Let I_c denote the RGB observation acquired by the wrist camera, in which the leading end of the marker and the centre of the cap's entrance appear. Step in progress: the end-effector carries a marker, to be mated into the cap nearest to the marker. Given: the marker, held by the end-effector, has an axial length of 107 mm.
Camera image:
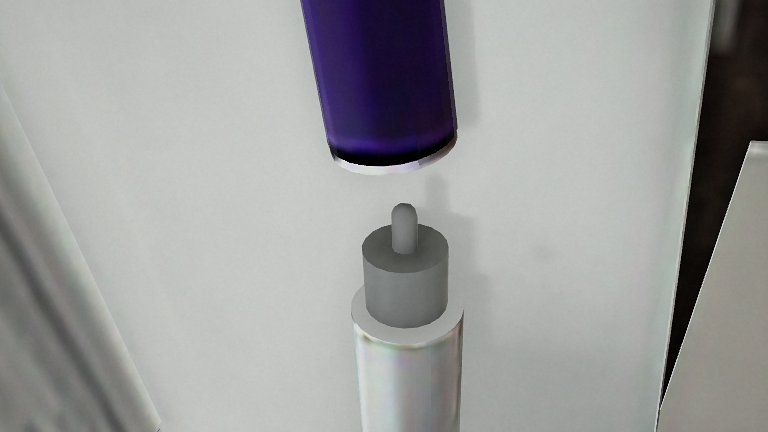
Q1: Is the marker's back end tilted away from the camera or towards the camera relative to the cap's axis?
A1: Towards

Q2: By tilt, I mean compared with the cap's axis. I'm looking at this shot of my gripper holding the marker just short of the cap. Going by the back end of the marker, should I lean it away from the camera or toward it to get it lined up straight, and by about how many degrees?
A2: Away from the camera, 2°

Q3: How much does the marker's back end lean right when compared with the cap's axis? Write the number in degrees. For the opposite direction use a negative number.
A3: -6

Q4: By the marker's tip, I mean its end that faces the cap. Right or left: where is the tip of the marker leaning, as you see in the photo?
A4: right

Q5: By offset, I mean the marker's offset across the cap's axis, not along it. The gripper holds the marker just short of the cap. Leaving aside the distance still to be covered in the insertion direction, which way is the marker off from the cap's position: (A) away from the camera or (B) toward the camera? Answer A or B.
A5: B

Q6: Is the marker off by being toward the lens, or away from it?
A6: Toward the lens, 1.8 mm.
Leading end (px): (403, 204)
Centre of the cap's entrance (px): (393, 140)
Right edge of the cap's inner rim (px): (446, 132)
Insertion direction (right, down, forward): [-0.14, -0.81, -0.57]
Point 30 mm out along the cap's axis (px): (424, 351)
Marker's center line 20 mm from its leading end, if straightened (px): (423, 342)
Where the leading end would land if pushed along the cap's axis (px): (395, 149)
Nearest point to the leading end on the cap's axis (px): (401, 195)
